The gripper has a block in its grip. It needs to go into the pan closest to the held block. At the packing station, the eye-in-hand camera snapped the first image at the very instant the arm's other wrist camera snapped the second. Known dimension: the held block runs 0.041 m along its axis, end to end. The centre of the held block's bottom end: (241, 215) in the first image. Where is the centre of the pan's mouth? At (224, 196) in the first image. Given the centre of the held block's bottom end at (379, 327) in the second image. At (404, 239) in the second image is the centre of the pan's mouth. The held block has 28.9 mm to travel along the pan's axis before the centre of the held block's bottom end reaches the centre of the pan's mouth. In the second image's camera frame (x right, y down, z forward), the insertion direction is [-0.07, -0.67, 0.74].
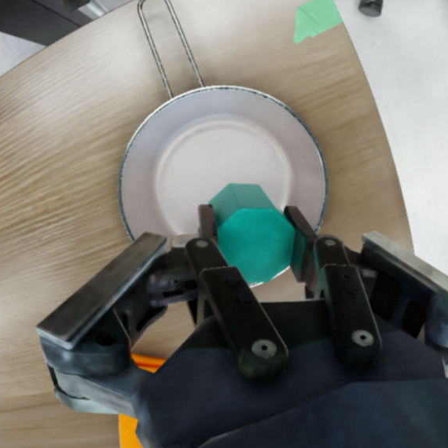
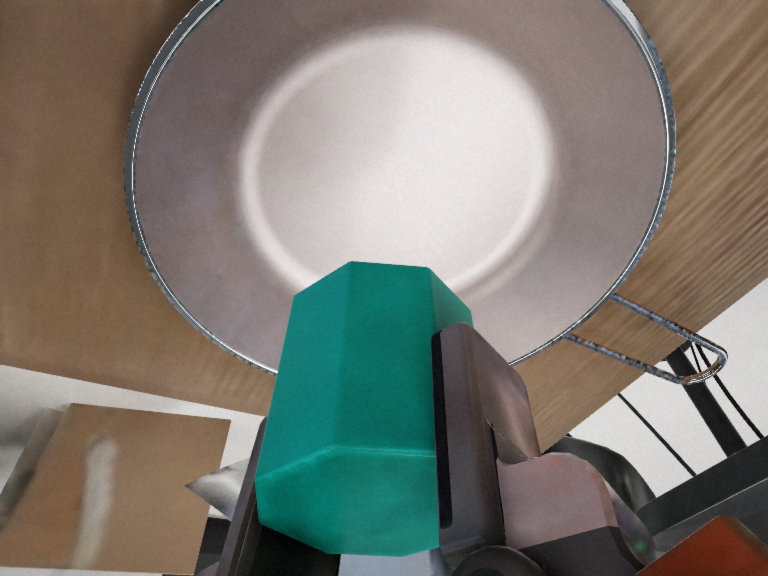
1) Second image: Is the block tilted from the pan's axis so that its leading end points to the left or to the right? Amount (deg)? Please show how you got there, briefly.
Leading end at (379, 327)
30 mm back along its center line: (377, 451)
If it were straight, that would be at (391, 451)
The difference has a component of 13.5 px to the left
At about 5.67 px/mm, that's 13.5 / 5.67 = 2.4 mm
Its back end leans asin(2.4 / 30) = 5° that way, so its leading end points to the right
=> Right, 5 degrees
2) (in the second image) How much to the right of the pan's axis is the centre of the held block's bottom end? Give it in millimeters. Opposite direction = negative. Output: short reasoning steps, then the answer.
Leading end at (379, 327), pan at (404, 239)
Gap along the axis ≈ 28.9 mm
Pushed straight in, it lands at (372, 247)
Its miss has a component of 32.8 px to the left
Scale that way ≈ 3.79 px/mm
Offset = 32.8 / 3.79 = 8.7 mm
=> -8.7
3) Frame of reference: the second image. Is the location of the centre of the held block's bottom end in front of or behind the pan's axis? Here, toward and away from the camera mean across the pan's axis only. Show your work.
The second image: leading end at (379, 327), pan at (404, 239)
The first image: leading end at (241, 215), pan at (224, 196)
Let g be the gap along the axis, d the offset away from the second image's camera, and s the offset to the right in the second image
s ≈ -8.7 mm
In the second image it looks 18.2 mm out along the axis: 0.6 g + 0.8 d + 0.04 s = 18.2
In the first image it looks 12.2 mm out along the axis: 0.25 g - 0.68 d - 0.69 s = 12.2
Solving: g = 28.9 mm, d = 1.5 mm
=> Behind
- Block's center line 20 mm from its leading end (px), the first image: (247, 229)
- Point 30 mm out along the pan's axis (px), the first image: (227, 209)
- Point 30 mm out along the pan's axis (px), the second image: (418, 321)
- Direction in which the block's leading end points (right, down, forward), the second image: [0.01, -0.66, 0.75]
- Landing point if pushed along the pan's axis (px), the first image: (237, 201)
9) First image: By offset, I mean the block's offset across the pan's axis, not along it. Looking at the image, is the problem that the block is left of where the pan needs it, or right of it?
It's right of it.
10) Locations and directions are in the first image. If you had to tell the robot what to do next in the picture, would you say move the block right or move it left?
I'd say move it left.
